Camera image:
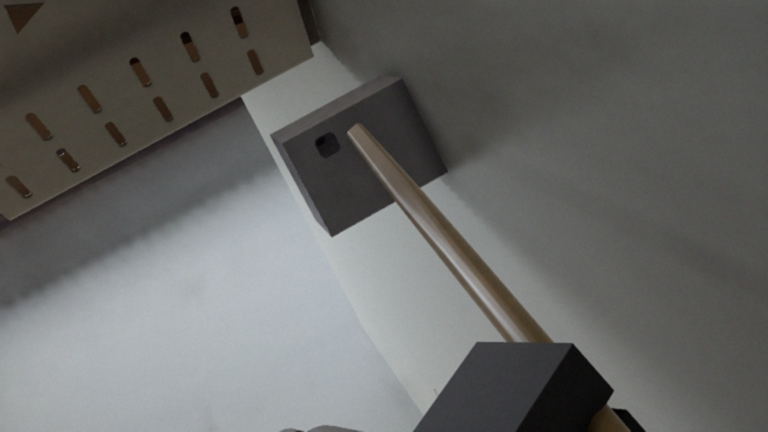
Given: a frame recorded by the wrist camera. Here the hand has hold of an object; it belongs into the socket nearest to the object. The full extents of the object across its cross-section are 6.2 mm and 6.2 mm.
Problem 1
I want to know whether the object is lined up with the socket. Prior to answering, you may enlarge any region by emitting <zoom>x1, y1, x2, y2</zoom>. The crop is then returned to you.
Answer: <zoom>290, 70, 390, 170</zoom>
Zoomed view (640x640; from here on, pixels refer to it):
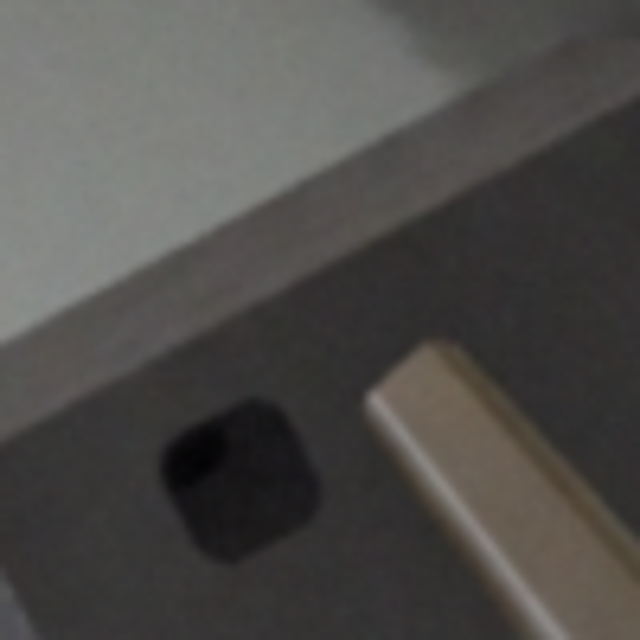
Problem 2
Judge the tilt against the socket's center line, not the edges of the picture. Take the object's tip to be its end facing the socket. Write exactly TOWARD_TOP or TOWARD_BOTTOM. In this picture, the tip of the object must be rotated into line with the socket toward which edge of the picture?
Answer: TOWARD_BOTTOM
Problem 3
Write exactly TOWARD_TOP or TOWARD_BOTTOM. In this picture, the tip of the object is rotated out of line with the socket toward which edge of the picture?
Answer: TOWARD_TOP
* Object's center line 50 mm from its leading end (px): (588, 595)
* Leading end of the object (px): (434, 410)
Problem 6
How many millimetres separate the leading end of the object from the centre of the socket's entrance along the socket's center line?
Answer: Hard to tell when looking along the axis: roughly 5 to 39 mm. A side view would settle it.
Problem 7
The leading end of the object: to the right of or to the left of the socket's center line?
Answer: Right
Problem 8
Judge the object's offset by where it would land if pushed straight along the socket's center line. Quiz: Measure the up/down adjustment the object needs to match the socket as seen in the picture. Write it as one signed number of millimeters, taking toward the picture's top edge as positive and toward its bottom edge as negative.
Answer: -6.0 mm
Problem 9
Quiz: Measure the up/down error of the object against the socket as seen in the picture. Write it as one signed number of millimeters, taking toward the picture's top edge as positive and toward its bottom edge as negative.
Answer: +6.0 mm
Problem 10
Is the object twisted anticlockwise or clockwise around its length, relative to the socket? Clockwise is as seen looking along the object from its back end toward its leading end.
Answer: Anticlockwise
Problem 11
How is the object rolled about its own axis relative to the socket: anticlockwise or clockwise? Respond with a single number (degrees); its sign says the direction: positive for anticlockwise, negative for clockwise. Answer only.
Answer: 16
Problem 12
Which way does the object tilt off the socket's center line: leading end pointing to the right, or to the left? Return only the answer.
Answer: Right
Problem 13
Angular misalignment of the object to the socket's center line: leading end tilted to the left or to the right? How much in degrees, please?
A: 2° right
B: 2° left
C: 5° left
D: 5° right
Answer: D
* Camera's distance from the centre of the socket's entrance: 32.4 cm
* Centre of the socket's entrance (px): (241, 481)
